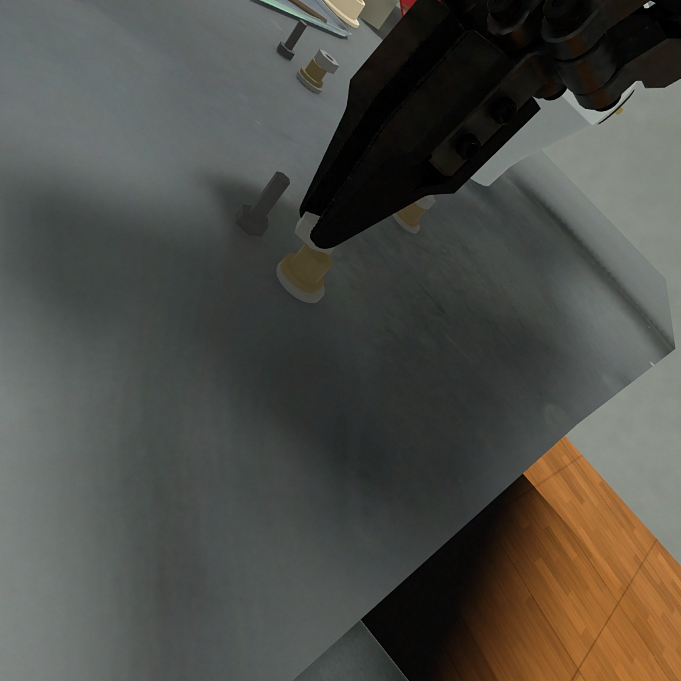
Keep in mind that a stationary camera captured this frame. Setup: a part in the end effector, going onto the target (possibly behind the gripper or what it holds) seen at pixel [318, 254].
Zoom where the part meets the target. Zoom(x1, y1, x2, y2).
zoom(250, 190, 350, 290)
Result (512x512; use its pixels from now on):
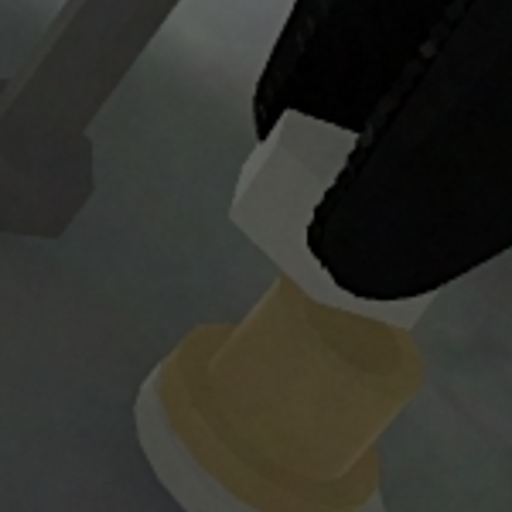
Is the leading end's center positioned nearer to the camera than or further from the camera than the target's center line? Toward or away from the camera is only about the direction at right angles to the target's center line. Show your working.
Leading end at (325, 248), target at (353, 330)
Gap along the axis ≈ 4.4 mm
Pushed straight on, it lands at (279, 304)
Its miss has a component of 28.9 px nearer to the camera
Scale that way ≈ 8.4 px/mm
Offset = 28.9 / 8.4 = 3.4 mm
Final answer: Nearer
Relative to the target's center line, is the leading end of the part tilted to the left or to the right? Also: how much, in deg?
5° right
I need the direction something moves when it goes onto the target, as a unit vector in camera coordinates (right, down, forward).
[-0.60, 0.60, 0.53]
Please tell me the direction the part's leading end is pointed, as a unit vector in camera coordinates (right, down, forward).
[-0.55, 0.67, 0.50]
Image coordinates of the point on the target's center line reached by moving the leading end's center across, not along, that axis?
(399, 275)
